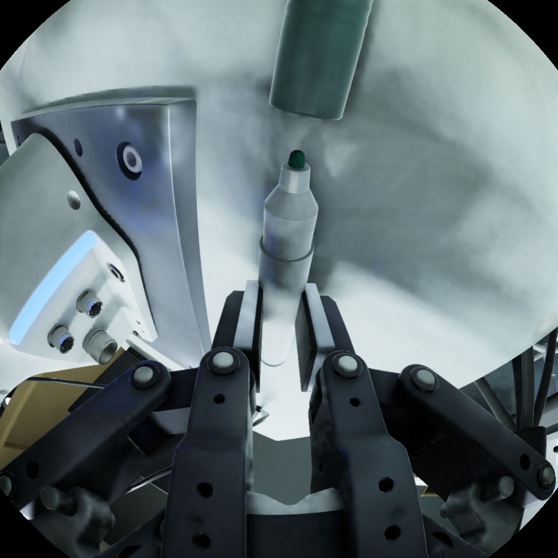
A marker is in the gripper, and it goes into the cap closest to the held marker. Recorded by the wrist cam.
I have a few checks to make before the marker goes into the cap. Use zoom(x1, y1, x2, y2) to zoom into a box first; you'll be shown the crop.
zoom(210, 70, 380, 240)
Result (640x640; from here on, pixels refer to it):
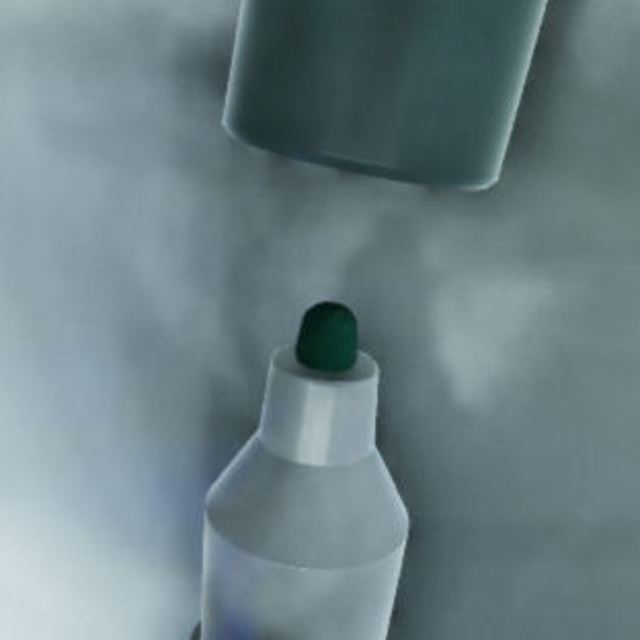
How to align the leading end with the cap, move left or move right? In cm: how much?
0.0 cm
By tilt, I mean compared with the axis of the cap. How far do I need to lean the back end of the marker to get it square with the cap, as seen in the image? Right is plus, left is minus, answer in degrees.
-5°
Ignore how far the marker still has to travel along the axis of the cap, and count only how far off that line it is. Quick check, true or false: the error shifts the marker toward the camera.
True
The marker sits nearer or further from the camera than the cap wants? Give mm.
Nearer, 3 mm.
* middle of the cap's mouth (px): (360, 150)
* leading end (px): (332, 304)
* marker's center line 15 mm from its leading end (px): (308, 497)
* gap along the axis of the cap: 1.0 cm
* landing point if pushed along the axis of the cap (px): (364, 158)
